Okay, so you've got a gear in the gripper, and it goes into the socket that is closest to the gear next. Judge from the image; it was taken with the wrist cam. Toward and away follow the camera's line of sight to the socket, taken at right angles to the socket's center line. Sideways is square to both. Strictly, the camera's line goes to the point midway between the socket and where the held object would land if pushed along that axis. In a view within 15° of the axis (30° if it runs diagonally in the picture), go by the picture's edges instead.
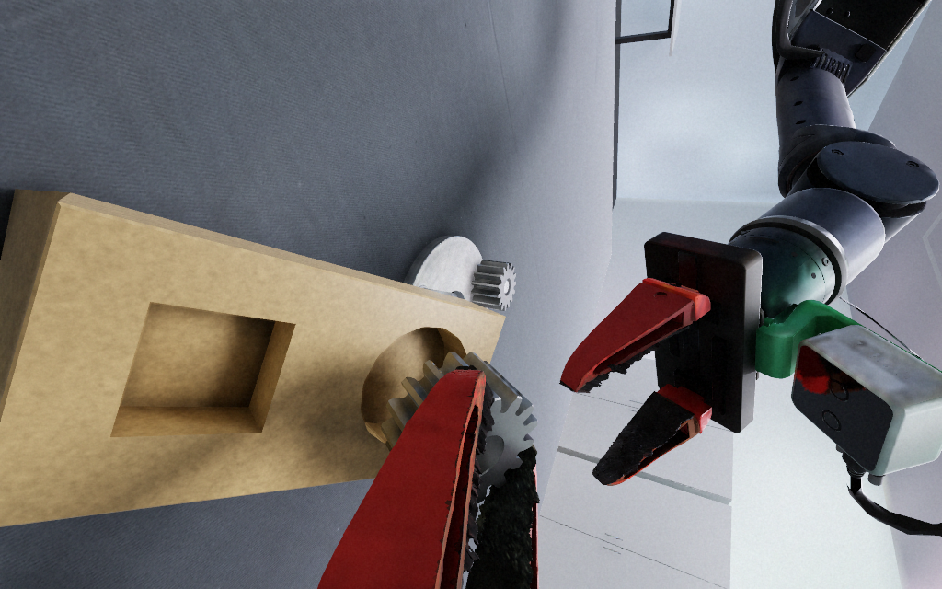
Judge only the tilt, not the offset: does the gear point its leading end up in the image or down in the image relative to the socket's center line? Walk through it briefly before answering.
Leading end at (440, 404)
20 mm back along its center line: (473, 446)
If it were straight, that would be at (479, 434)
The difference has a component of 12.8 px down in the image
At about 3.47 px/mm, that's 12.8 / 3.47 = 3.7 mm
Its back end leans asin(3.7 / 20) = 11° that way, so its leading end points up in the image
Answer: Up
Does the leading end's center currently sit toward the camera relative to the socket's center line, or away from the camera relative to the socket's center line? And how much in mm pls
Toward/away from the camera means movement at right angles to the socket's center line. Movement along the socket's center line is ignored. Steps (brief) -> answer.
Leading end at (440, 404), socket at (419, 386)
Gap along the axis ≈ 9.3 mm
Pushed straight in, it lands at (425, 393)
Its miss has a component of 8.6 px away from the camera
Scale that way ≈ 2.06 px/mm
Offset = 8.6 / 2.06 = 4.2 mm
Answer: Away, 4.2 mm
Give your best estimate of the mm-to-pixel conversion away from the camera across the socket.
2.1
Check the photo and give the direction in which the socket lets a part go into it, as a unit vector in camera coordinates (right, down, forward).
[-0.64, -0.25, 0.73]
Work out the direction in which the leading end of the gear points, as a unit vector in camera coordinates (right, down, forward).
[-0.54, -0.42, 0.73]
